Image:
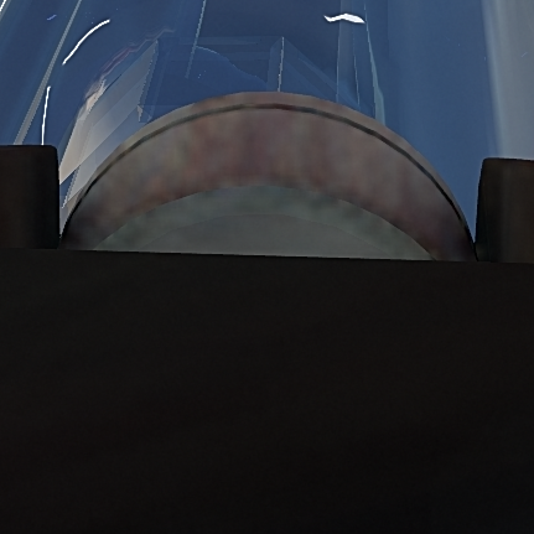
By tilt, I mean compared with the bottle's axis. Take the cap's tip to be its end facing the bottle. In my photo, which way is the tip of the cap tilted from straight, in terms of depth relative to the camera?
Away from the camera

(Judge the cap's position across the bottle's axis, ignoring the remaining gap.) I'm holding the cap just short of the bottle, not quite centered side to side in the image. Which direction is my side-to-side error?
Rightward.

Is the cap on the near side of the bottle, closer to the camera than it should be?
No

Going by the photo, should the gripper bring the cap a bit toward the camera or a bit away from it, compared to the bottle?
A bit toward the camera, 1.2 mm.
